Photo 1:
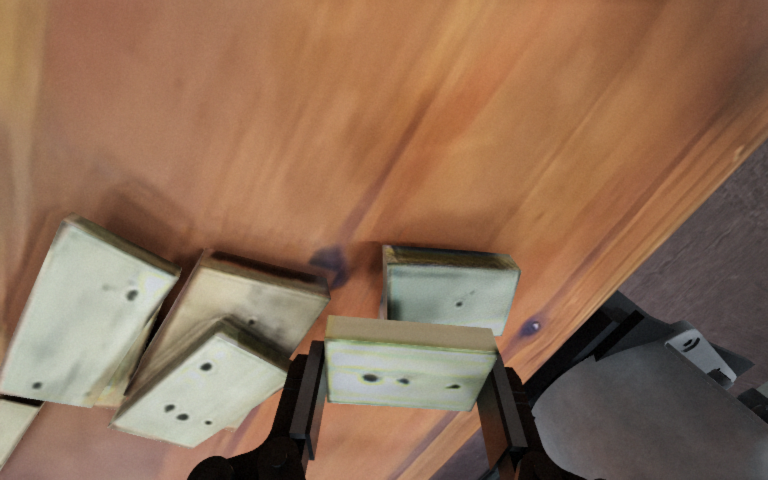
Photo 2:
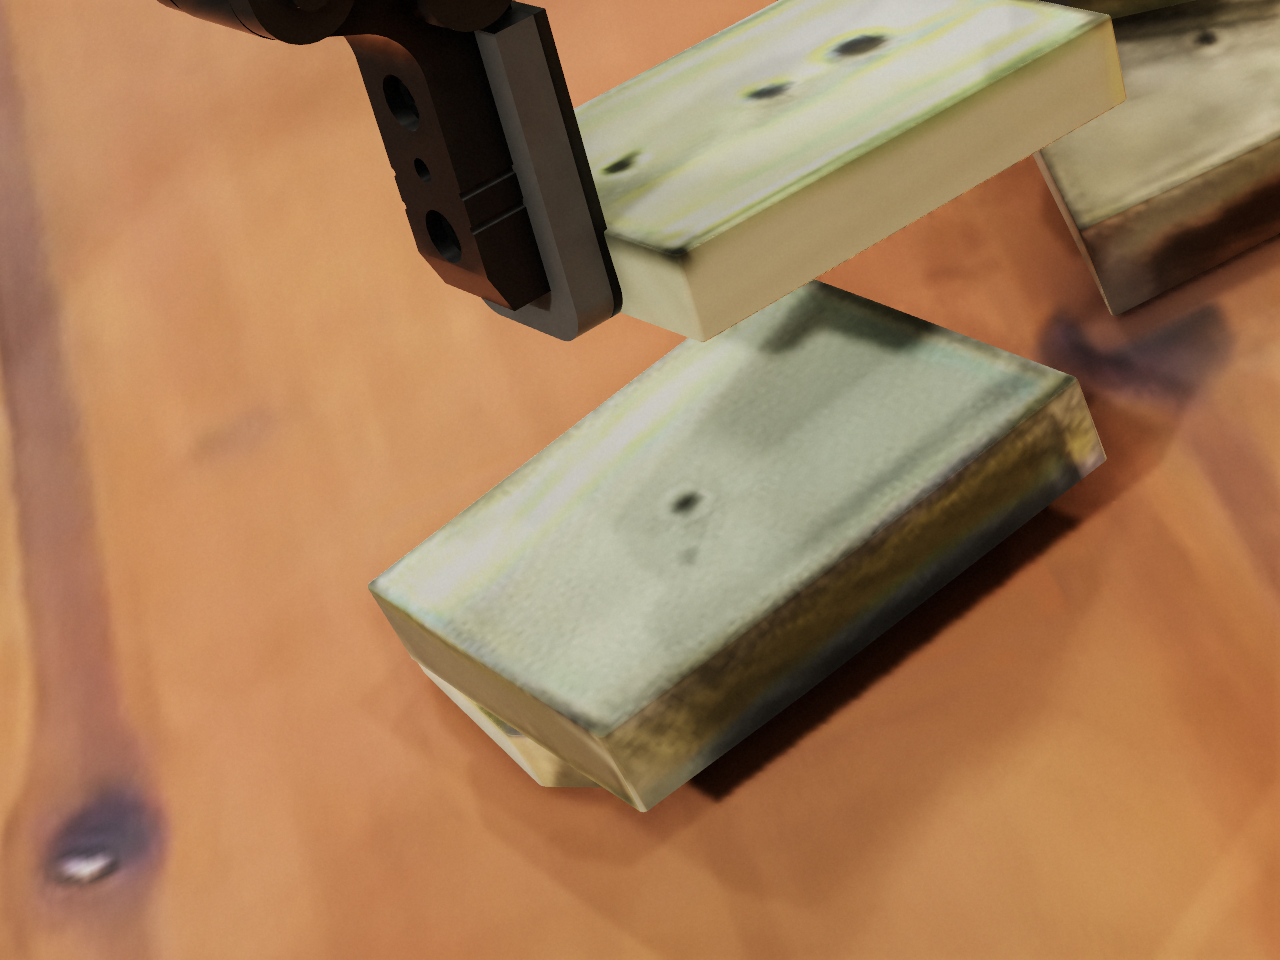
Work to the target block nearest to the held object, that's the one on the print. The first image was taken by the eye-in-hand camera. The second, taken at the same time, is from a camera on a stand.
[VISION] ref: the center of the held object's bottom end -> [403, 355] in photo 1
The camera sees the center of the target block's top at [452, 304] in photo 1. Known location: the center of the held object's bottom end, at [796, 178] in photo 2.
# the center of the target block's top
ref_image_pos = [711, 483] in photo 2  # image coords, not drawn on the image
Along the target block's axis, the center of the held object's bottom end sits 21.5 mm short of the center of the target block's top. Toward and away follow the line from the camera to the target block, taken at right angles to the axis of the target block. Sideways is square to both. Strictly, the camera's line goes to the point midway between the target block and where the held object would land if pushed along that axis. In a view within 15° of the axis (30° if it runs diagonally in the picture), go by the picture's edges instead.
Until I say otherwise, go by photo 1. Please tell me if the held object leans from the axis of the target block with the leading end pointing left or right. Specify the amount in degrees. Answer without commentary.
15° right
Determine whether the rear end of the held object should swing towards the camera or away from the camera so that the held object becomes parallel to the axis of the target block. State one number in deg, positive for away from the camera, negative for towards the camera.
-1
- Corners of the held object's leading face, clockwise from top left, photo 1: [325, 314], [493, 326], [466, 388], [329, 379]
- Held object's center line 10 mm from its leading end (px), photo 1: [403, 377]
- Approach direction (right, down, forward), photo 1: [-0.20, -0.51, 0.84]
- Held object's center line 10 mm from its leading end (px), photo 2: [777, 100]
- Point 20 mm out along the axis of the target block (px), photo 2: [653, 365]
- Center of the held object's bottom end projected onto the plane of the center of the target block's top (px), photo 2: [849, 308]
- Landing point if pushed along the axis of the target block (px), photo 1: [392, 319]
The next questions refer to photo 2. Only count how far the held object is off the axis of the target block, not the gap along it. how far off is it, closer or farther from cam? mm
farther, 19.4 mm
